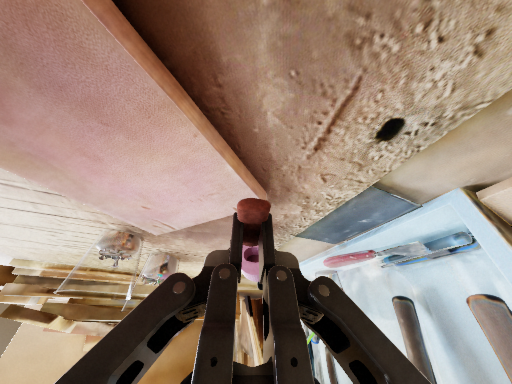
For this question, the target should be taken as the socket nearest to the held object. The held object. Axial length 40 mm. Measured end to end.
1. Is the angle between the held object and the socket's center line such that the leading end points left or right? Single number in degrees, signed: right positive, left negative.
-10

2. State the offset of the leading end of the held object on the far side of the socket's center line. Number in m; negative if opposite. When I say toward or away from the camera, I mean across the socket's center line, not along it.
-0.0081

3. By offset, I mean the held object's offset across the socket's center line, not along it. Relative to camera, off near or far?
Near

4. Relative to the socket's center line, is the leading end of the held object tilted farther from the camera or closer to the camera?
closer
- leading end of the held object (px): (250, 239)
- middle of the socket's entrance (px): (255, 254)
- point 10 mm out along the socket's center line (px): (254, 251)

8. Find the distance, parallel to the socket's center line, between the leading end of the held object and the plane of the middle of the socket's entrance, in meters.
Hard to tell at this size: roughly 0.0540 to 0.0740 m. A closer look would help.
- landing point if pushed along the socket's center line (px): (255, 263)
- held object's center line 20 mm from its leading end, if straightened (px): (247, 227)
